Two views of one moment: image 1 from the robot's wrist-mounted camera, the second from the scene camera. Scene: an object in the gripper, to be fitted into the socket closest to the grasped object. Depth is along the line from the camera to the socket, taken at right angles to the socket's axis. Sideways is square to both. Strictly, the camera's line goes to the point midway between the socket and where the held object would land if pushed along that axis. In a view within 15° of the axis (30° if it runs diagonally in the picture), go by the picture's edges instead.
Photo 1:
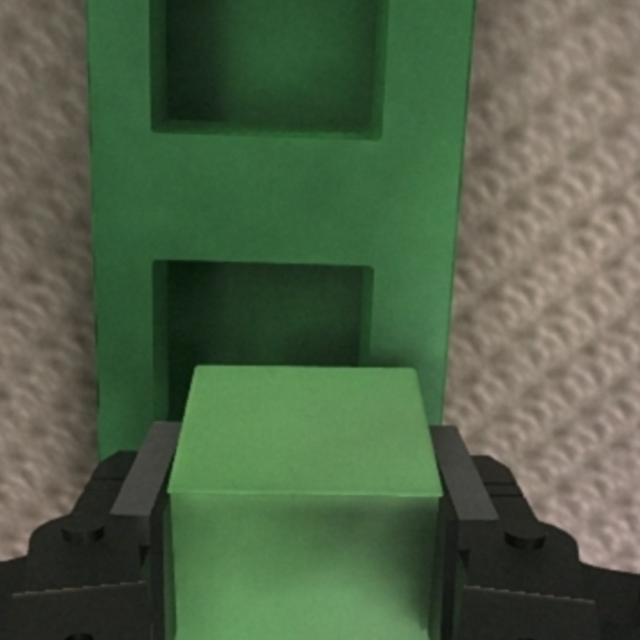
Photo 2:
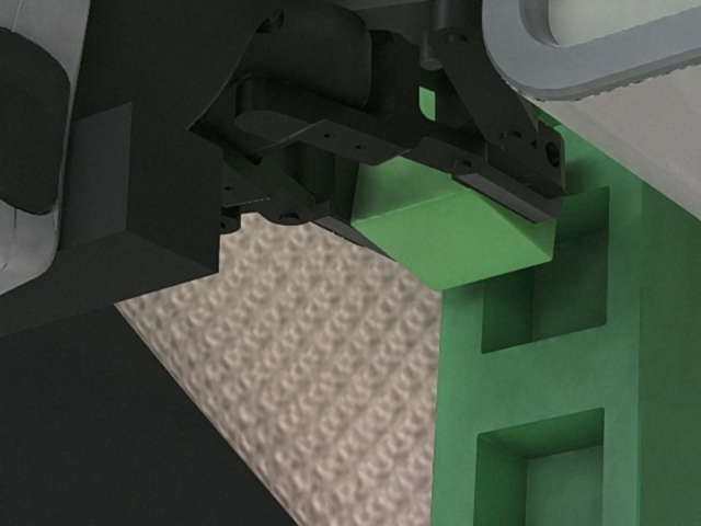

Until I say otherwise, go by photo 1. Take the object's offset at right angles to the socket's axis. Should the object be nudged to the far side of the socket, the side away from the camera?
No
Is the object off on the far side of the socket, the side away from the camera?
Yes
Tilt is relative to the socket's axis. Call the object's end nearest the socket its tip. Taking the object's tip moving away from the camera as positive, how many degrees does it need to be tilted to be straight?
7°
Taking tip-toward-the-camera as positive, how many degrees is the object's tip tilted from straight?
7 degrees
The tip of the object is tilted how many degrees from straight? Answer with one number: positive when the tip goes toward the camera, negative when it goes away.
+7°
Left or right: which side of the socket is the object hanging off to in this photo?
right
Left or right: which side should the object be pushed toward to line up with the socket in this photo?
left
